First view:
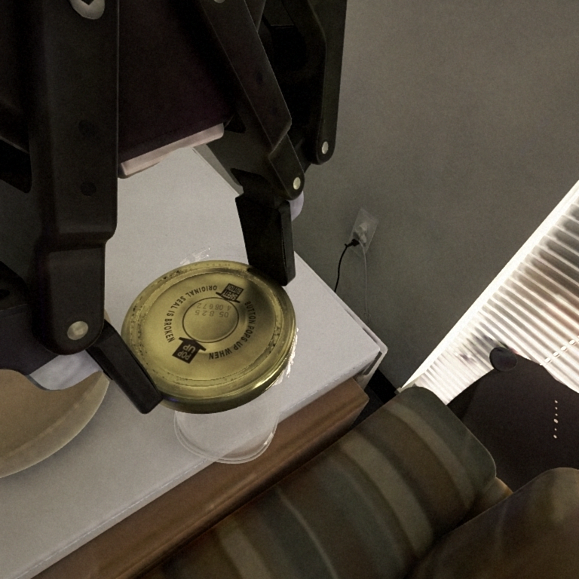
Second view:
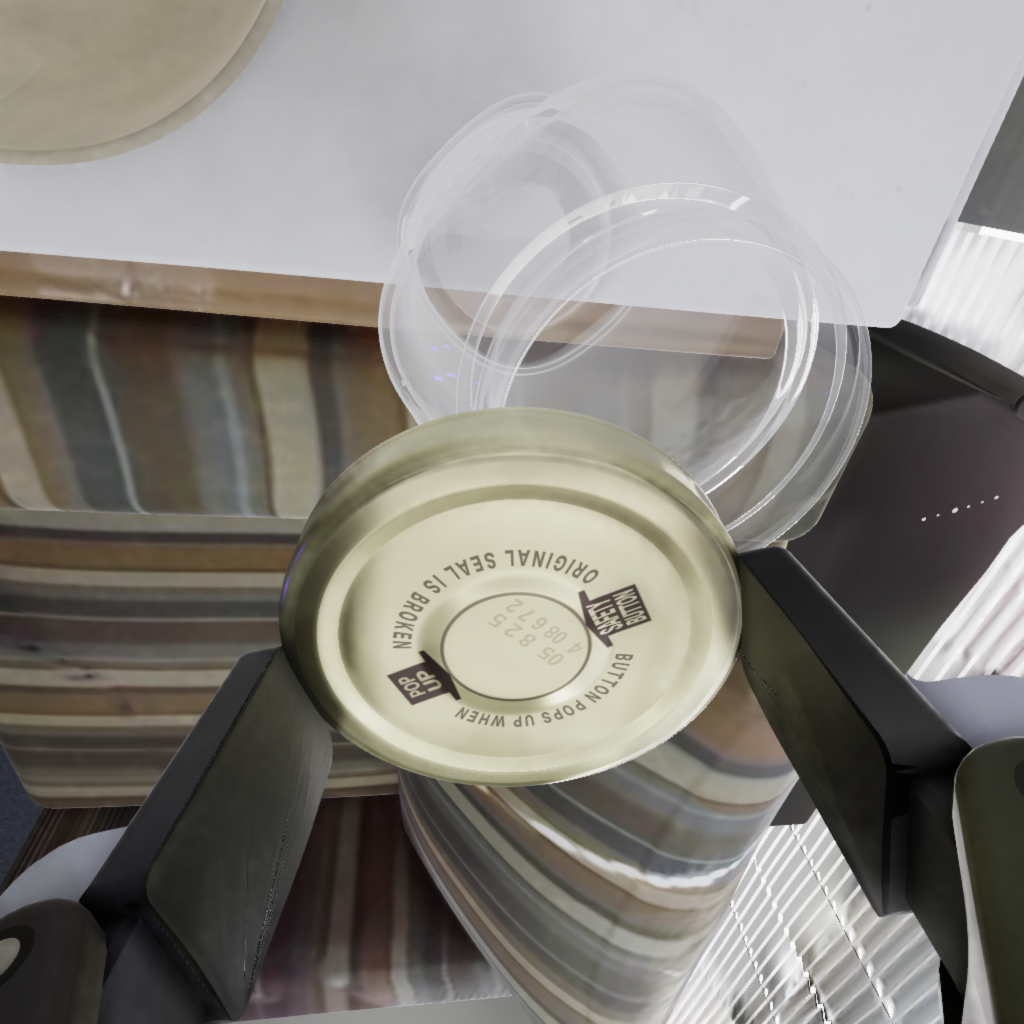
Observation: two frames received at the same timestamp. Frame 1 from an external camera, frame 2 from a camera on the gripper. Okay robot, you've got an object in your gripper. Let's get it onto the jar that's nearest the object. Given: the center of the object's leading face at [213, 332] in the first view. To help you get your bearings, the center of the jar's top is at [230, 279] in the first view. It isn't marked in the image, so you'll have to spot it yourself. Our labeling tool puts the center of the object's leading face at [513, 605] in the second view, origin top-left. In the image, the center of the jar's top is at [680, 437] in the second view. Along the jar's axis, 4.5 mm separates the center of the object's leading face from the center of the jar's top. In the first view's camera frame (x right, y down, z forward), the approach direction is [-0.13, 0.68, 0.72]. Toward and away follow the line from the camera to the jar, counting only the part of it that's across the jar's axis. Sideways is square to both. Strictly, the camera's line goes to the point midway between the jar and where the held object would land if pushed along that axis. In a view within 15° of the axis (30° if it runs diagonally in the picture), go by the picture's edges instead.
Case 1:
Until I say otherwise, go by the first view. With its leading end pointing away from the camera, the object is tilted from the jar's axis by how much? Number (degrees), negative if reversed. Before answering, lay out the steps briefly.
Leading end at [213, 332]
10 mm back along its center line: [210, 318]
If it were straight, that would be at [212, 317]
The difference has a component of 0.8 px closer to the camera
At about 2.04 px/mm, that's 0.8 / 2.04 = 0.4 mm
Its rear end leans asin(0.4 / 10) = 2° that way, so its leading end points farther from the camera
Answer: 2
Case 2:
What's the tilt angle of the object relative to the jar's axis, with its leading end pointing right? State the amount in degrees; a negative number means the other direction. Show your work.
Leading end at [213, 332]
10 mm back along its center line: [210, 318]
If it were straight, that would be at [212, 317]
The difference has a component of 2.1 px left
At about 2.65 px/mm, that's 2.1 / 2.65 = 0.8 mm
Its rear end leans asin(0.8 / 10) = 5° that way, so its leading end points right
Answer: 5
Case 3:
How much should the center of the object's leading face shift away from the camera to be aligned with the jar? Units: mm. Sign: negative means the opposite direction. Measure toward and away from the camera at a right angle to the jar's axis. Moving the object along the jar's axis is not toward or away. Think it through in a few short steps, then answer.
The first view: leading end at [213, 332], jar at [230, 279]
The second view: leading end at [513, 605], jar at [680, 437]
Let g be the gap along the axis, d the offset away from the first view's camera, and s the offset to the right in the first view
s ≈ -7.8 mm
In the first view it looks -21.7 mm out along the axis: 0.7 g + 0.71 d + 0.02 s = -21.7
In the second view it looks -35.3 mm across the axis (right is positive): 0.96 d + 0.29 s = -35.3
Solving: g = 4.1 mm, d = -34.4 mm
Answer: 34.4
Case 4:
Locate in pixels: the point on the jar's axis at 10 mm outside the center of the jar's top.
[229, 264]
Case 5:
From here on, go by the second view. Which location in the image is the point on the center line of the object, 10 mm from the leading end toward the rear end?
[516, 652]
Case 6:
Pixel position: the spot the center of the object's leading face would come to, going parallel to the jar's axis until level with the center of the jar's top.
[510, 587]
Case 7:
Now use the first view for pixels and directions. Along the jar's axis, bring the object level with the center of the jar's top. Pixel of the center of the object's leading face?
[214, 338]
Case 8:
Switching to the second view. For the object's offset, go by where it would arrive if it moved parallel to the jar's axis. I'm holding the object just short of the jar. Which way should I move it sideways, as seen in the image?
Right.
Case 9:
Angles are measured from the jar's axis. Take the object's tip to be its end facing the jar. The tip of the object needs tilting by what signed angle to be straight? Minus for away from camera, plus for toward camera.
+2°
